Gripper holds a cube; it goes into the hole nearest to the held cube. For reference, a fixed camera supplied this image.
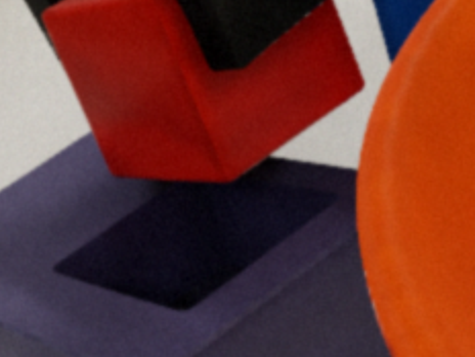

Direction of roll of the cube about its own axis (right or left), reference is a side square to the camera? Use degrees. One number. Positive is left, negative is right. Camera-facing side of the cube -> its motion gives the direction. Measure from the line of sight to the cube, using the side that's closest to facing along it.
-35.5

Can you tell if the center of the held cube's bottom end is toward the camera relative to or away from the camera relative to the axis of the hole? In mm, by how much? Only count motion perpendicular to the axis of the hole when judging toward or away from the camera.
away, 18.9 mm

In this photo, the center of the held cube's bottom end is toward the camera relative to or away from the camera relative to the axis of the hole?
away

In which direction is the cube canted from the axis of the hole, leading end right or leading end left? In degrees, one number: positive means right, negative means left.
3.7

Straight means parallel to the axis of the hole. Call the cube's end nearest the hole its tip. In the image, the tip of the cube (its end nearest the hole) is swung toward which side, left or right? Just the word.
right

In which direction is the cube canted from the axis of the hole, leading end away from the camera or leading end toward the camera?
toward

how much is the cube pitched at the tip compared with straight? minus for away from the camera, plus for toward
+4.9°
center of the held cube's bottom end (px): (234, 136)
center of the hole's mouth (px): (189, 234)
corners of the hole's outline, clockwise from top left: (47, 270), (194, 168), (345, 195), (184, 313)
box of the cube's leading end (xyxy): [109, 87, 370, 187]
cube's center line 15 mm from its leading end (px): (199, 48)
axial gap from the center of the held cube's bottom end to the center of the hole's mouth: 4.3 mm
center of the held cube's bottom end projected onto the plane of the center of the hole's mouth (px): (242, 160)
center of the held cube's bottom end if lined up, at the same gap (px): (180, 209)
